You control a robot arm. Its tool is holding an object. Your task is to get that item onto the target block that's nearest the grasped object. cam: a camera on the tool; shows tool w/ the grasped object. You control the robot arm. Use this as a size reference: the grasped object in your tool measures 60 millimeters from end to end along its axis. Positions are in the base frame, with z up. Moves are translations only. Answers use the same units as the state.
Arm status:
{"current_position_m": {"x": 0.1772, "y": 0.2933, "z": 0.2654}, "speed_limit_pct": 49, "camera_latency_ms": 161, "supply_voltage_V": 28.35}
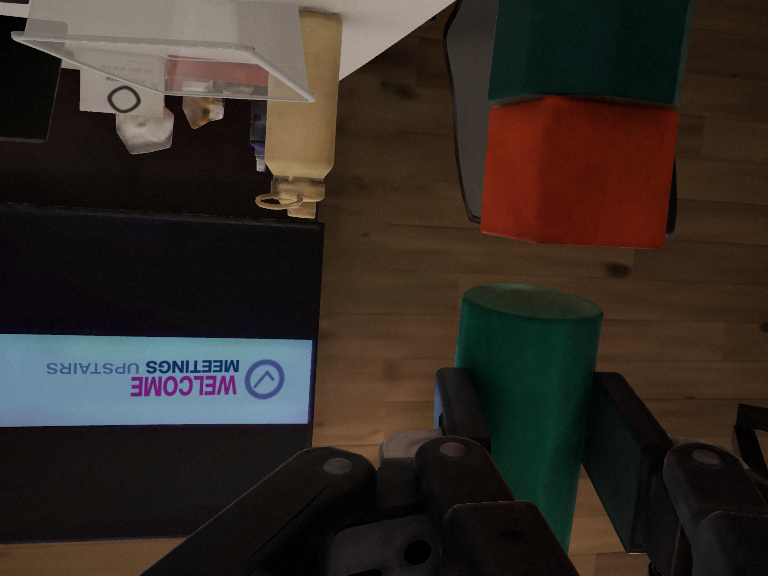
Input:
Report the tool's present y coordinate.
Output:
0.2933 m
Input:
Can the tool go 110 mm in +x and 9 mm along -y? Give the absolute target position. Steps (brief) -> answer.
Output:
Now at {"x": 0.1772, "y": 0.2933, "z": 0.2654}
Move by {"x": 0.1100, "y": -0.0090, "z": 0.0000}
x: 0.1772 + 0.1100 = 0.2872
y: 0.2933 - 0.0090 = 0.2843
z: 0.2654 + 0.0000 = 0.2654
Final answer: {"x": 0.2872, "y": 0.2843, "z": 0.2654}
